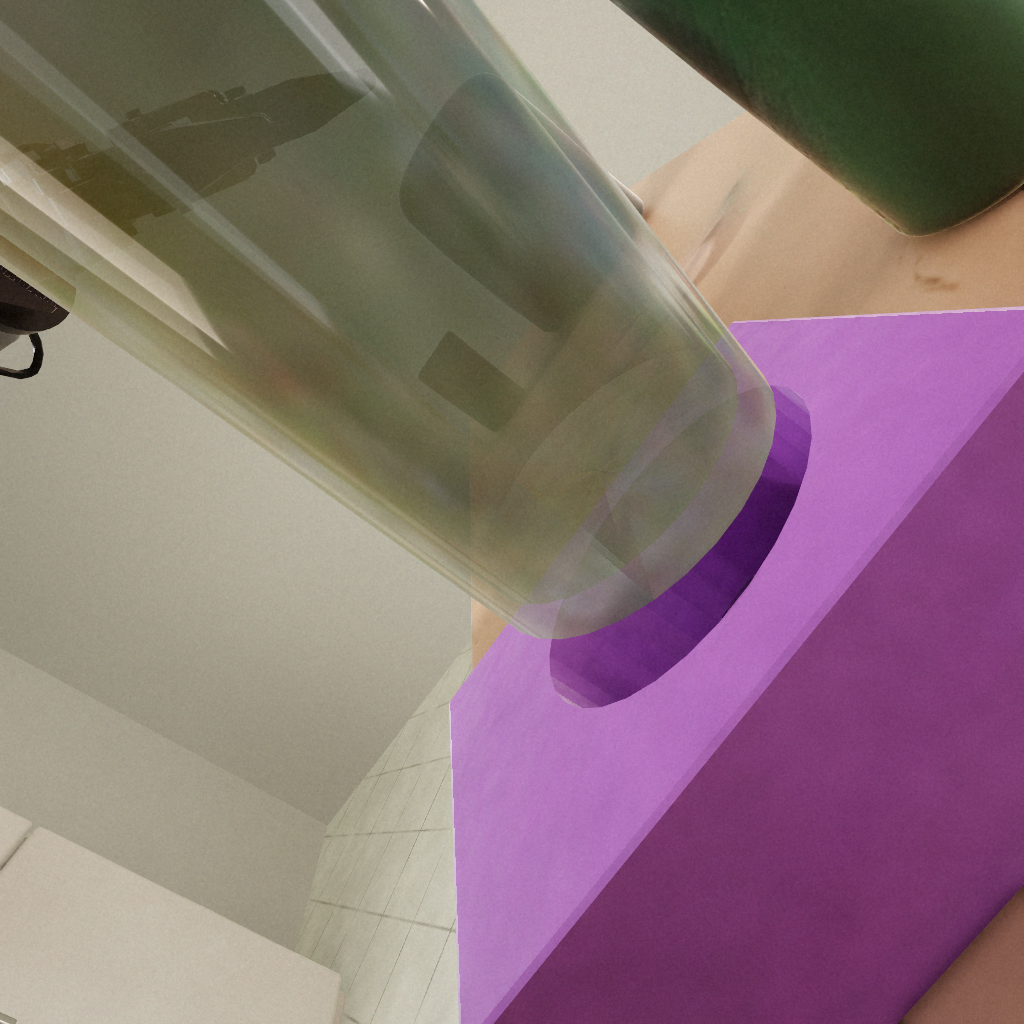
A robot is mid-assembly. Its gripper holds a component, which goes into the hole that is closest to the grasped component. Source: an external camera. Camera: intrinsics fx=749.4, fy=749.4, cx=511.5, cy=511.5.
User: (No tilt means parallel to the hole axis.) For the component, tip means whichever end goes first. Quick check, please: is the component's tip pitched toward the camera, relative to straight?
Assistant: No
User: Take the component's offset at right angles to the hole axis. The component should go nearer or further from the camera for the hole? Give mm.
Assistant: Nearer, 3.2 mm.
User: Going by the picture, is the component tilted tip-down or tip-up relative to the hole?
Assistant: tip-down
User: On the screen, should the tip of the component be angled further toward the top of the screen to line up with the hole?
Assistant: Yes
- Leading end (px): [619, 489]
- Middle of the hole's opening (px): [662, 539]
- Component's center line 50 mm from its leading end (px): [412, 291]
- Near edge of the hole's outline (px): [739, 597]
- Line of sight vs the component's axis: 61°
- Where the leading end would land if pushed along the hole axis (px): [666, 523]
